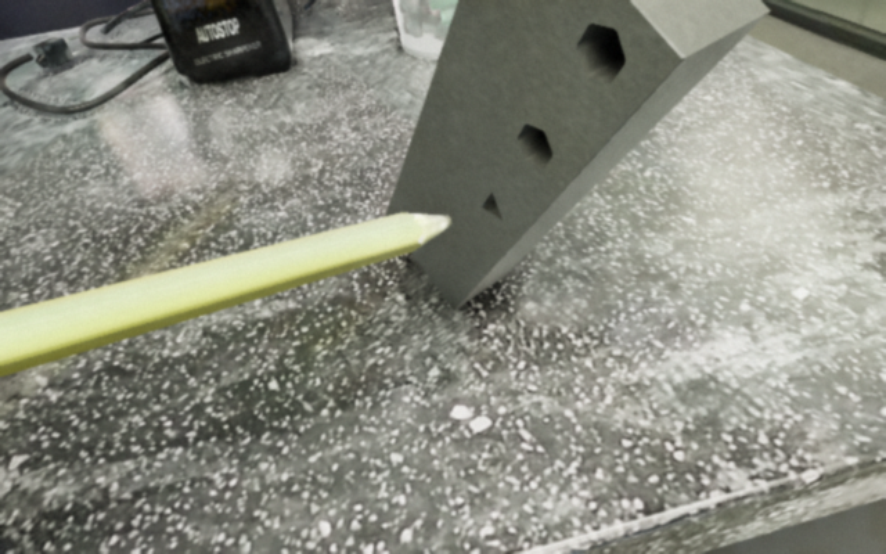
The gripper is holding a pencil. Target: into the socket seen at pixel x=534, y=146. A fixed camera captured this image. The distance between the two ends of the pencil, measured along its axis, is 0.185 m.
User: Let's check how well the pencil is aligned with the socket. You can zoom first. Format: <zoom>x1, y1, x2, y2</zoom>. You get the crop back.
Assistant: <zoom>320, 30, 660, 370</zoom>
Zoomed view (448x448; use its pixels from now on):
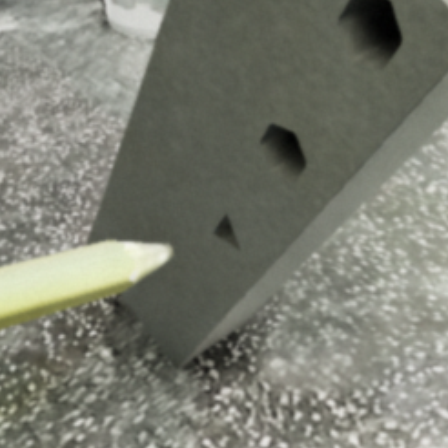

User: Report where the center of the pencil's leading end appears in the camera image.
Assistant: [170, 251]

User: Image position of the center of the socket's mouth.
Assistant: [282, 153]

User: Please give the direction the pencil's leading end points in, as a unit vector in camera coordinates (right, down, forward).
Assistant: [0.77, -0.27, 0.58]

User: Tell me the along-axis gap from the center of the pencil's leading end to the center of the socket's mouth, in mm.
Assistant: 22.3 mm

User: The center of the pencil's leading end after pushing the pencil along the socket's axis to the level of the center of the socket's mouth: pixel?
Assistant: [265, 195]

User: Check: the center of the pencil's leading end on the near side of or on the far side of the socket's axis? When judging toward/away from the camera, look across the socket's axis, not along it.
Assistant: far side

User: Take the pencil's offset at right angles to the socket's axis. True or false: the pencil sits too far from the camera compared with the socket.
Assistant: True

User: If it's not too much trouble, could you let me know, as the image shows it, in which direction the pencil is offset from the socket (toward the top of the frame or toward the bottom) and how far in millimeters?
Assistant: Toward the bottom of the frame, 4.8 mm

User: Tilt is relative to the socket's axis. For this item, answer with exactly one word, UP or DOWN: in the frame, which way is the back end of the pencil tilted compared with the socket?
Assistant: UP

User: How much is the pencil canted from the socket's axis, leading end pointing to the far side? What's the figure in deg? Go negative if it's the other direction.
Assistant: +10

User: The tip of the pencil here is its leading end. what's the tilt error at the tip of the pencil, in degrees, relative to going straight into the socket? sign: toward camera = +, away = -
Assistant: -10°
